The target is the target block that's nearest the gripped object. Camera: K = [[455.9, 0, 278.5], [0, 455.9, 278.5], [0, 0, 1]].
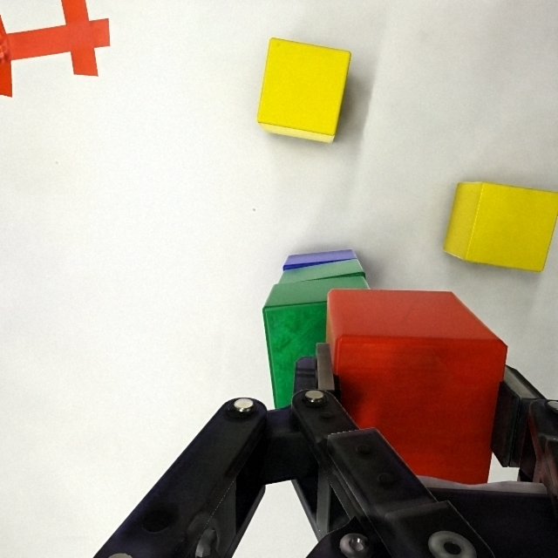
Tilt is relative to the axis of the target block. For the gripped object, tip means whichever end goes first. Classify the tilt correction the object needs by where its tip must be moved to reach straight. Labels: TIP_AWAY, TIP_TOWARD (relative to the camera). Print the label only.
TIP_AWAY

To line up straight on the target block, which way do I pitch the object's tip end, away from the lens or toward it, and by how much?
Away from the lens, 5°

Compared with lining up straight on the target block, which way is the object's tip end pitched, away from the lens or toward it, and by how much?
Toward the lens, 5°

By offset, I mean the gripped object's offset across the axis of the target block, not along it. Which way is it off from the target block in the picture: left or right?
Right

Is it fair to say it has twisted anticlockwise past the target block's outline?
No

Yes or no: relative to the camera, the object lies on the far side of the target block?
No

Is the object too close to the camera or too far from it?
Too close
